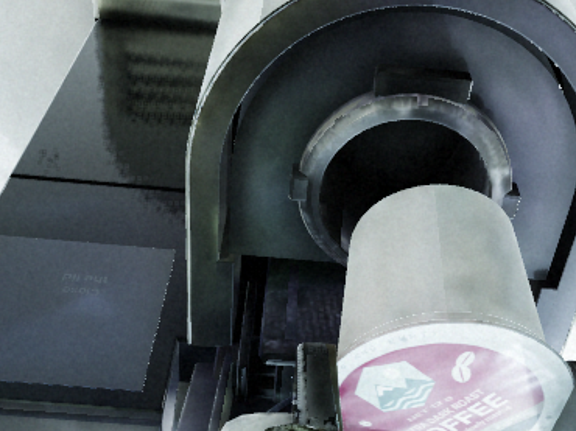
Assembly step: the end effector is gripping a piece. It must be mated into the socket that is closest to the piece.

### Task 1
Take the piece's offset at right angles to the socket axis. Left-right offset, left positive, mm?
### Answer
-5.0 mm
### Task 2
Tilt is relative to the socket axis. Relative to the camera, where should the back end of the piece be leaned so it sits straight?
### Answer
Toward the camera
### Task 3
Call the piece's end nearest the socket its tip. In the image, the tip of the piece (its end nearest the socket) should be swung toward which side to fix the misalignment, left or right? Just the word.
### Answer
left
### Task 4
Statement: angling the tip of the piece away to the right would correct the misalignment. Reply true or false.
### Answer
false
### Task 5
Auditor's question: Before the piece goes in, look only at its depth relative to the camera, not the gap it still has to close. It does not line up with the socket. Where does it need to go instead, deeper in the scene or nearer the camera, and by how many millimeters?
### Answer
Deeper in the scene, 9.6 mm
